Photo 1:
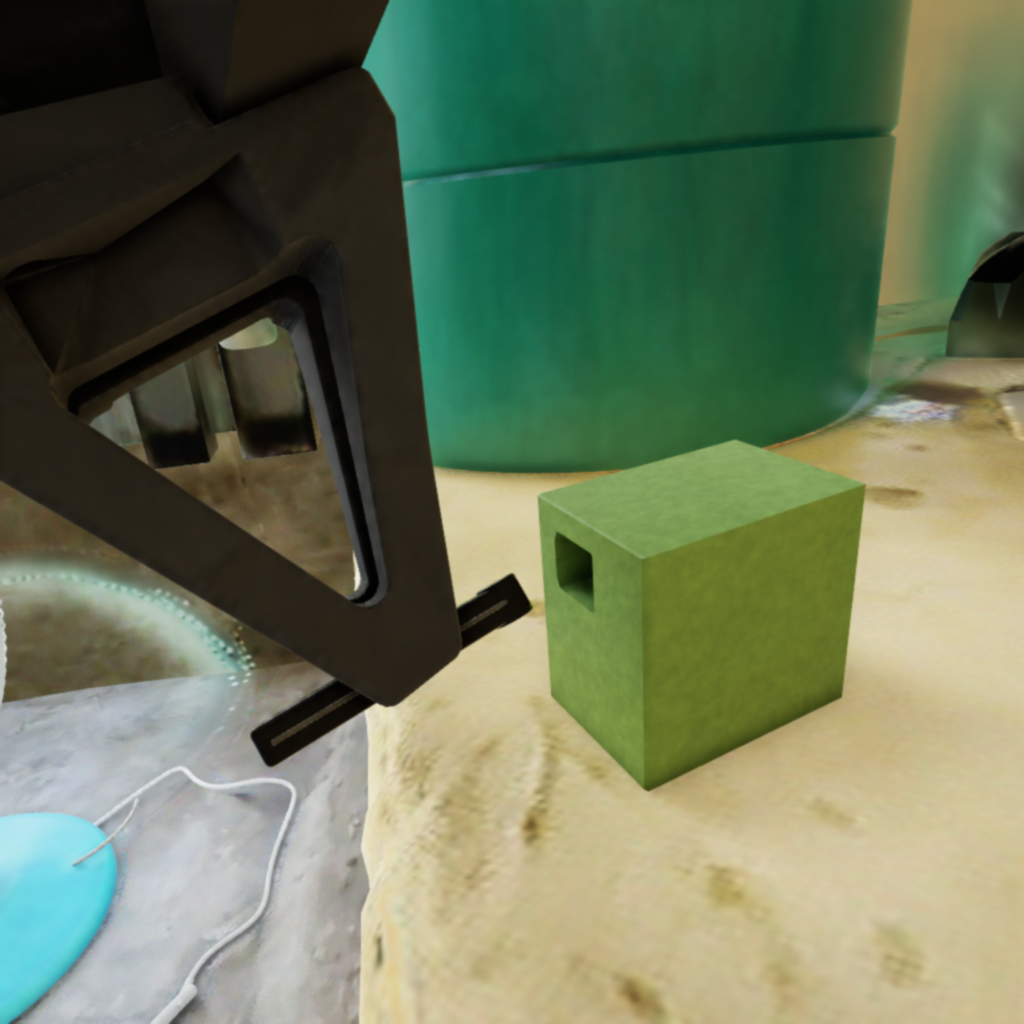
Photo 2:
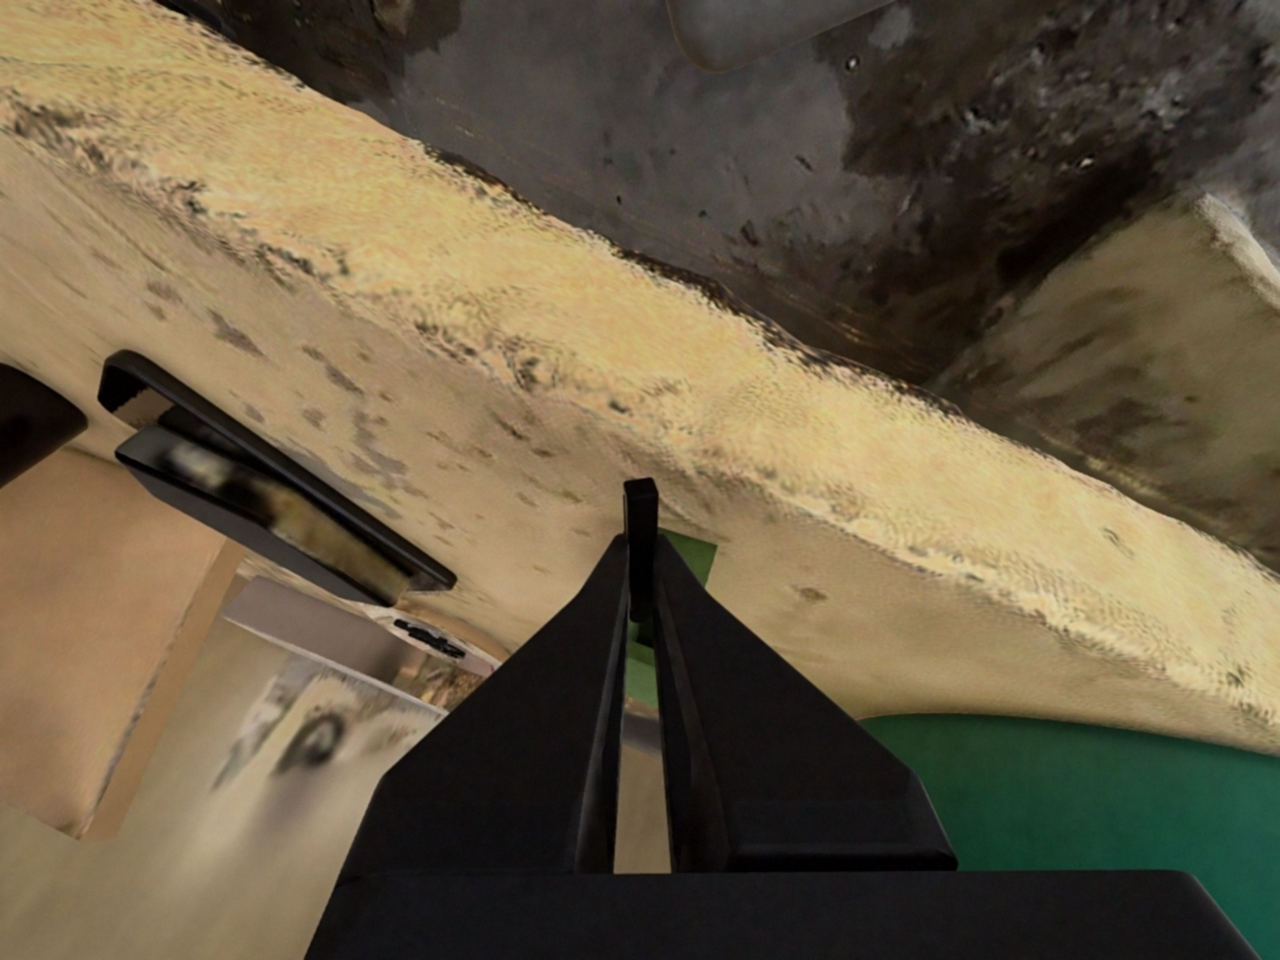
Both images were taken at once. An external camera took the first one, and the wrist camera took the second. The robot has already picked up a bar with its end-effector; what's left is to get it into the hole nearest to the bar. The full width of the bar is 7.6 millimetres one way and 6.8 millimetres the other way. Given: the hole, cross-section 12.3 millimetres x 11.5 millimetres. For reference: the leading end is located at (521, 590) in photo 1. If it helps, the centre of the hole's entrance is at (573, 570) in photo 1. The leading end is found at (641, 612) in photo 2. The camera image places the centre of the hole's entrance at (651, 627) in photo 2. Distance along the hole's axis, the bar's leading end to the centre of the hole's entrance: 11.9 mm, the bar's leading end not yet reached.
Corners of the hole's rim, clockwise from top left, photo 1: (553, 529), (592, 554), (594, 614), (557, 585)
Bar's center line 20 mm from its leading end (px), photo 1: (417, 653)
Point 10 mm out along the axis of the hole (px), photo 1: (523, 587)
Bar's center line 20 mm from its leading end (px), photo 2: (641, 566)
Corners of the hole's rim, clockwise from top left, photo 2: (638, 603), (676, 616), (664, 653), (624, 638)
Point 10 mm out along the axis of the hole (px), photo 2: (652, 614)
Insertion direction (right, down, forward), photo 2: [0.00, 0.61, 0.79]
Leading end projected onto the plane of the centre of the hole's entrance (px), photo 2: (640, 628)
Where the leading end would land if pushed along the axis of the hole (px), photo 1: (582, 570)
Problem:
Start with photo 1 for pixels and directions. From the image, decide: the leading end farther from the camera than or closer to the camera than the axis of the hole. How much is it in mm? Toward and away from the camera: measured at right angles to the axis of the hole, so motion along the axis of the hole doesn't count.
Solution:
3.1 mm closer
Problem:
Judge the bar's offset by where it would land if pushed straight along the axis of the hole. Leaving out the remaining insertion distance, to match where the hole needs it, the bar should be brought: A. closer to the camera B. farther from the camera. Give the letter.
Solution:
B
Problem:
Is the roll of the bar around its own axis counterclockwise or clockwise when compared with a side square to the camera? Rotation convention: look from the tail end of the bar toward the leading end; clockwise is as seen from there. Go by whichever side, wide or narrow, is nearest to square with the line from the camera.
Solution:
Clockwise
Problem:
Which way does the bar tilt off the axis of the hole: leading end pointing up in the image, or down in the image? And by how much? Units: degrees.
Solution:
12° up
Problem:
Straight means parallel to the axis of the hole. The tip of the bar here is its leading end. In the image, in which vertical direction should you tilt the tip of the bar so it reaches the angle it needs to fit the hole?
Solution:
Down
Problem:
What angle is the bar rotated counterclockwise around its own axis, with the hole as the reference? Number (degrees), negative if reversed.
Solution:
33
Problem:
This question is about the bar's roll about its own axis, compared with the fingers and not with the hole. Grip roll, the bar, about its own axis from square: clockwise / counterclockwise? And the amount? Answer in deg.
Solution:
12° counterclockwise
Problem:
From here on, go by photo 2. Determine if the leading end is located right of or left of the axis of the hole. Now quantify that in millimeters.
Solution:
3.0 mm left
